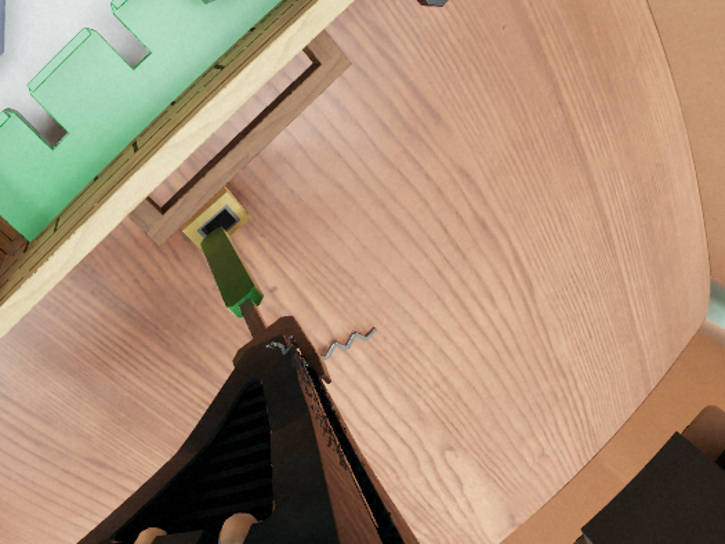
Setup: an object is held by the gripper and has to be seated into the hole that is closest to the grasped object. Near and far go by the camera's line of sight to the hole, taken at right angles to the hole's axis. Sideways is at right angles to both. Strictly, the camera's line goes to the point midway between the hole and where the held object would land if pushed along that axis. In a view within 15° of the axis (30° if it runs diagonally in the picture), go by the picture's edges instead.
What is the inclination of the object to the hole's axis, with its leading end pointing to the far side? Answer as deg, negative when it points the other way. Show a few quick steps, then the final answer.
If it were straight, the object would be seen about 24° from end-on
It's seen about 23° from end-on
Its tail end leans 24 - 23 = 1° to the near side, so its leading end points to the far side
Answer: 1
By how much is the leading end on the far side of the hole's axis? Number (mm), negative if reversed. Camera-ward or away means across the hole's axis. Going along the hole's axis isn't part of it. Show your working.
Leading end at (213, 238), hole at (218, 225)
Gap along the axis ≈ 5.8 mm
Pushed straight in, it lands at (211, 233)
Its miss has a component of 3.6 px to the far side
Scale that way ≈ 2.09 px/mm
Offset = 3.6 / 2.09 = 1.7 mm
Answer: 1.7
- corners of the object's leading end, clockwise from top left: (200, 240), (218, 225), (227, 235), (209, 250)
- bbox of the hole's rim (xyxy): [201, 208, 236, 241]
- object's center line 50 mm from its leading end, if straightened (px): (241, 289)
